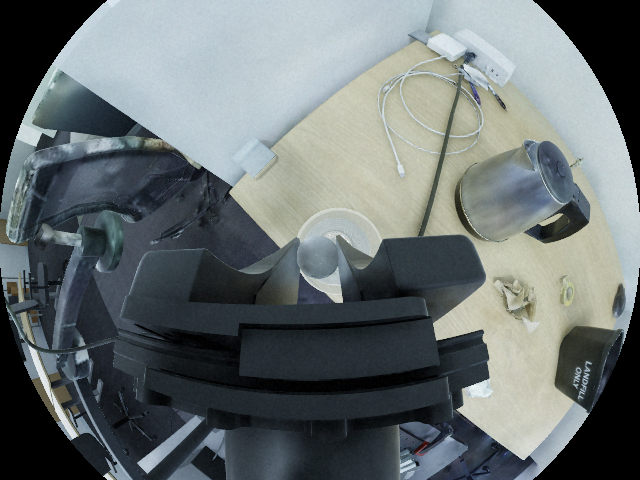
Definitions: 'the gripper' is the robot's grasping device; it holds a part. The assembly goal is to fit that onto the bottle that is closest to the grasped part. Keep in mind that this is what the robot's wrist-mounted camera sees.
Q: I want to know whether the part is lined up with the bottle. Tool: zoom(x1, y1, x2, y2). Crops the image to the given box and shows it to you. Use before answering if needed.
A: zoom(260, 210, 360, 310)
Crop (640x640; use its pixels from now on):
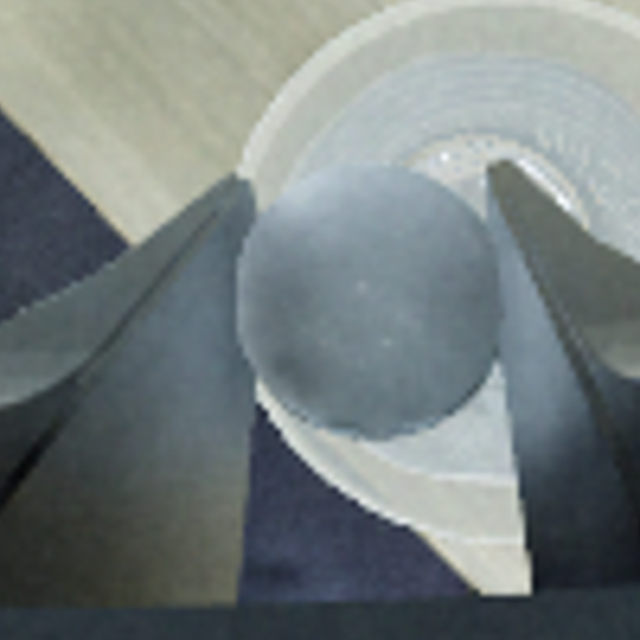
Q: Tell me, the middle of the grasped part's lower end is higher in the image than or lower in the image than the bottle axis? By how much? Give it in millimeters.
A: lower, 6.2 mm
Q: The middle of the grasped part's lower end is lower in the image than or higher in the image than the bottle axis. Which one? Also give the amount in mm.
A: lower, 6.2 mm
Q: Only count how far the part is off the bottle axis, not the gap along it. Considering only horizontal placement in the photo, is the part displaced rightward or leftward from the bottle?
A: It's displaced leftward.
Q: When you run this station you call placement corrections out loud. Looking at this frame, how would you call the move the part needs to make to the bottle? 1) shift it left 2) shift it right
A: 2
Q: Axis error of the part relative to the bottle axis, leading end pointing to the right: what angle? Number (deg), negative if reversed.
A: -4
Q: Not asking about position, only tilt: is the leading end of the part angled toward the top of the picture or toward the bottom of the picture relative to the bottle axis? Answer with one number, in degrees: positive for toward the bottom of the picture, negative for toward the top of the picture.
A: 3
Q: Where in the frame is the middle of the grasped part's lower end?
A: (373, 303)
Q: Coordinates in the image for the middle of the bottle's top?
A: (476, 247)
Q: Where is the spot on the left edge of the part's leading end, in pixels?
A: (237, 302)
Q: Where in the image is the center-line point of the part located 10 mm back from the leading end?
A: (368, 297)
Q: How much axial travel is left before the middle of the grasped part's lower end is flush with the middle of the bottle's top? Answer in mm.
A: Hard to tell from nearly end-on: about 6 to 23 mm. A side view would help.
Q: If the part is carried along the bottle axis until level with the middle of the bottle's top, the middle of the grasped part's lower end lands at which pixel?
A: (382, 304)
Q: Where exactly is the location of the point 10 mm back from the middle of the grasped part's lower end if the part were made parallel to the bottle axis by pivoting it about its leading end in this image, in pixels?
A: (361, 301)
